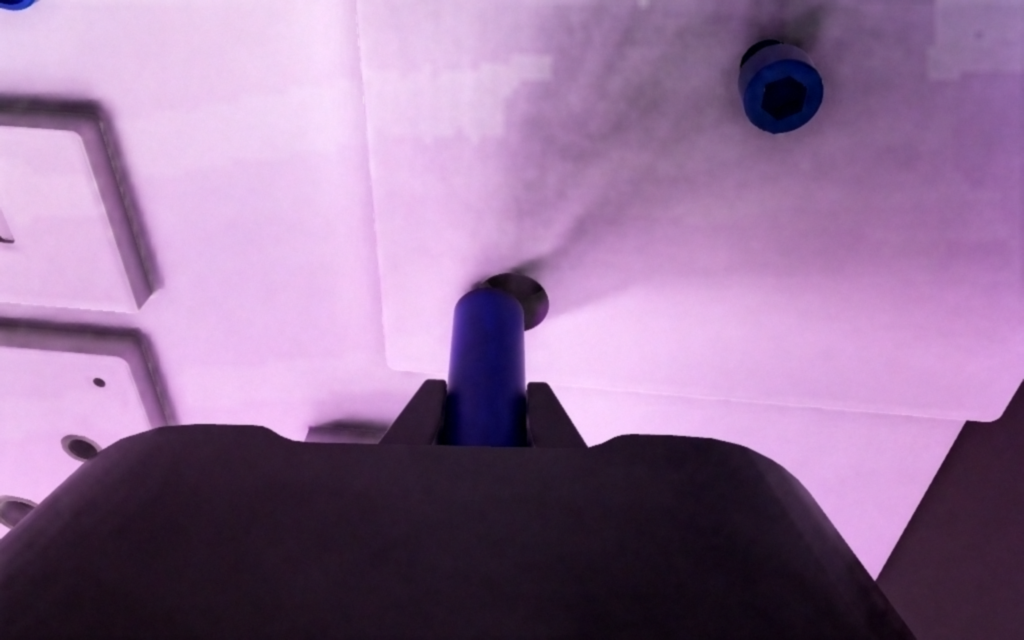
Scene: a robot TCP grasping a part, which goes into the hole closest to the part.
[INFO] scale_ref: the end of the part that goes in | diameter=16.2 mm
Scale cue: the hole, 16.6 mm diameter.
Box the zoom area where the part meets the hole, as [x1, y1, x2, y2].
[350, 230, 620, 500]
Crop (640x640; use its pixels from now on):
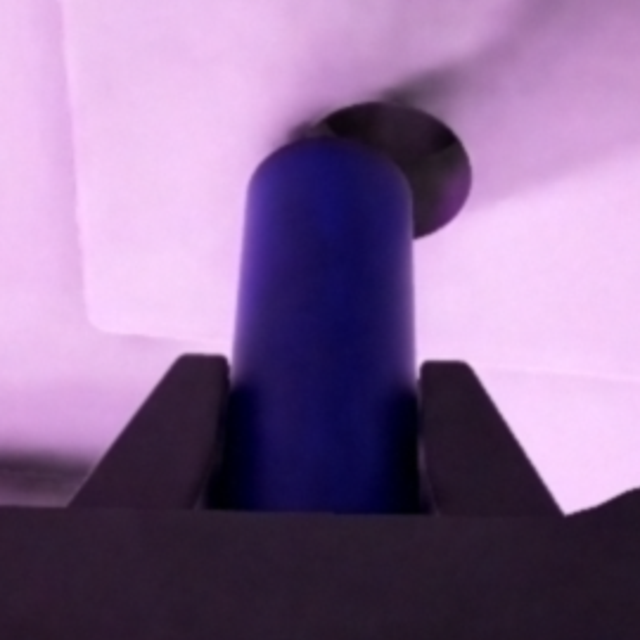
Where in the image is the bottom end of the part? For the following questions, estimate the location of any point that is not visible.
(329, 200)
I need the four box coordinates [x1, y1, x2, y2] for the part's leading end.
[245, 133, 411, 263]
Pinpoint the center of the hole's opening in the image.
(384, 174)
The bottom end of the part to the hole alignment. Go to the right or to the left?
Right
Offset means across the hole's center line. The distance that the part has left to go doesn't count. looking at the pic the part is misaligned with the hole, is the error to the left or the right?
to the left
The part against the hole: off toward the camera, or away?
away
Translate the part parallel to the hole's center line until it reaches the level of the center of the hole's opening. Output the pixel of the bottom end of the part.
(331, 187)
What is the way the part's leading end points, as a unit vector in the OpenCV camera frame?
[0.01, -0.62, 0.79]
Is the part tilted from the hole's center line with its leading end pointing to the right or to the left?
Left
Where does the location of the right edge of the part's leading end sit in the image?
(411, 209)
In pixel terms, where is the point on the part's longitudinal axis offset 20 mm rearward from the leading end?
(322, 339)
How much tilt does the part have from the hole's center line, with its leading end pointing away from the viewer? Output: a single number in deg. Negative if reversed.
0.8
